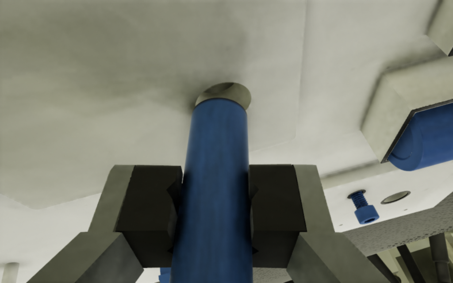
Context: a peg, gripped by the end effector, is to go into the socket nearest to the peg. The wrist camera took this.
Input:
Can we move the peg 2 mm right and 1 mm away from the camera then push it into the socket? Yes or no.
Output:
No. Tilt the peg's back end 13° right and 6° away from the camera, pivoting on its leading end. Then make that move, and guide it straight in.
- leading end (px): [219, 117]
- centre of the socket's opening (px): [223, 104]
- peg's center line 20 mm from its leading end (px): [216, 176]
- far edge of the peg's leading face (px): [224, 135]
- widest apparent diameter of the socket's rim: 56 px
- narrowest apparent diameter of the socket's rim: 37 px
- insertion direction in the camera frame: [-0.21, -0.80, 0.56]
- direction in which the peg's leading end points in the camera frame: [0.02, -0.78, 0.63]
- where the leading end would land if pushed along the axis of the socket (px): [216, 104]
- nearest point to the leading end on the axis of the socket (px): [227, 116]
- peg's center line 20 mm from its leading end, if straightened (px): [235, 177]
